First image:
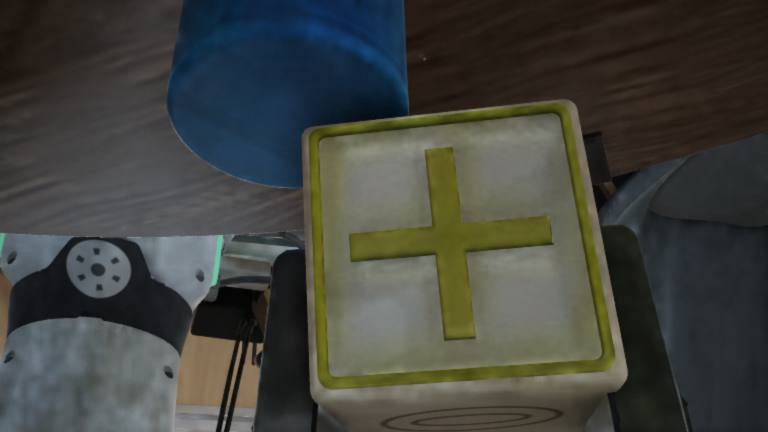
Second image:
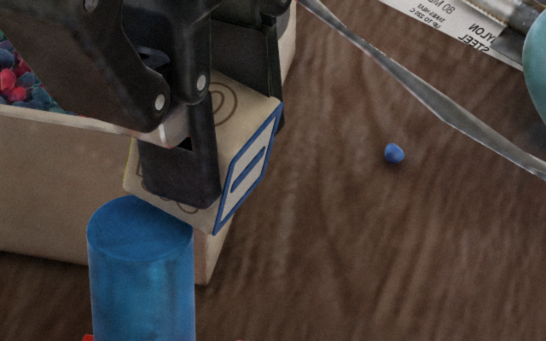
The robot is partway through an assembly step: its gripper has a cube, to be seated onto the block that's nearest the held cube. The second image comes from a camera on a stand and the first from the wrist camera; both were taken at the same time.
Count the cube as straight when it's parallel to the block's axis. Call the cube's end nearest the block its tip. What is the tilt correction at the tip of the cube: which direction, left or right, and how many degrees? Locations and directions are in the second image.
Right, 7°
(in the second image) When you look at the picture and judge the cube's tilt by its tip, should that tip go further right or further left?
The tip should go further right.
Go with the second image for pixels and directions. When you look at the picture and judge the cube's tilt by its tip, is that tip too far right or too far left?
The tip is too far left.
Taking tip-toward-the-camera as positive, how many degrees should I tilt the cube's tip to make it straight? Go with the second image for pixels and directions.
5 degrees
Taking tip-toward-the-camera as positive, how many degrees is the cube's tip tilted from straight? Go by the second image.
-5 degrees
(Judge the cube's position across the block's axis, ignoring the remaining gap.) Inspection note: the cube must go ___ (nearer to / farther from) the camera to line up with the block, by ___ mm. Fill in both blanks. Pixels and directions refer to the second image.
Nearer to, 11.8 mm
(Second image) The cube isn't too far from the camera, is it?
Yes, it is.
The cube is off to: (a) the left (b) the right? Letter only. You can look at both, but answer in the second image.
b
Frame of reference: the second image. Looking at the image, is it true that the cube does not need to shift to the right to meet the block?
Yes
